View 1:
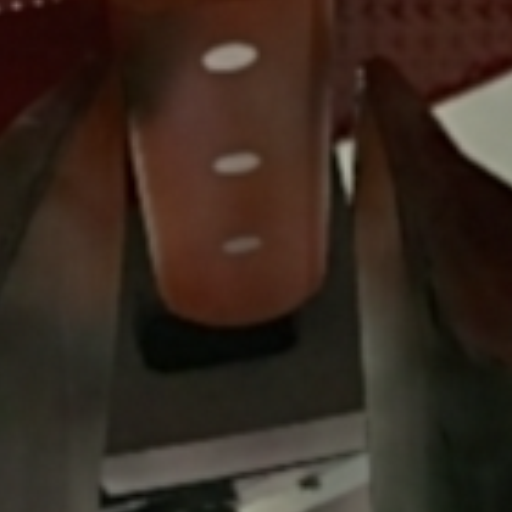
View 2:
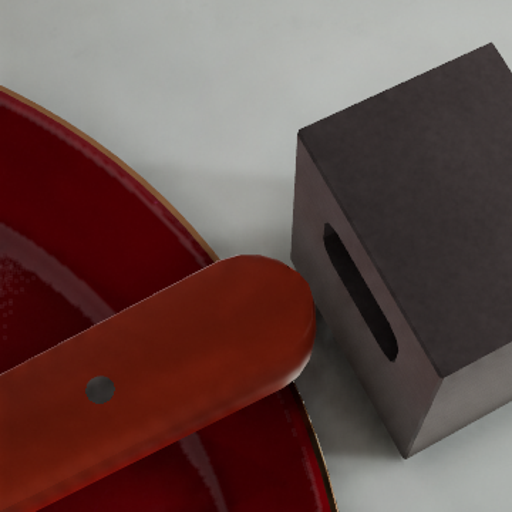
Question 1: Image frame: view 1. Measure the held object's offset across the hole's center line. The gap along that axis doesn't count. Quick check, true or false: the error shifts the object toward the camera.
False
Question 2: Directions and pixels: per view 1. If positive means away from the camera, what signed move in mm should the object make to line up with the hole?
-3.4 mm
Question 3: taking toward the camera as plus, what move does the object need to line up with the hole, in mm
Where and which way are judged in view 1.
+3.4 mm
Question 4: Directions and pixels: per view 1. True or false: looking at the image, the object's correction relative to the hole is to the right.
False
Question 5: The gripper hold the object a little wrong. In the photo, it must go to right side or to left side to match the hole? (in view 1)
Left side
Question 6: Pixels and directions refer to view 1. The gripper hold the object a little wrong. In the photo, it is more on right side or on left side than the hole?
Right side
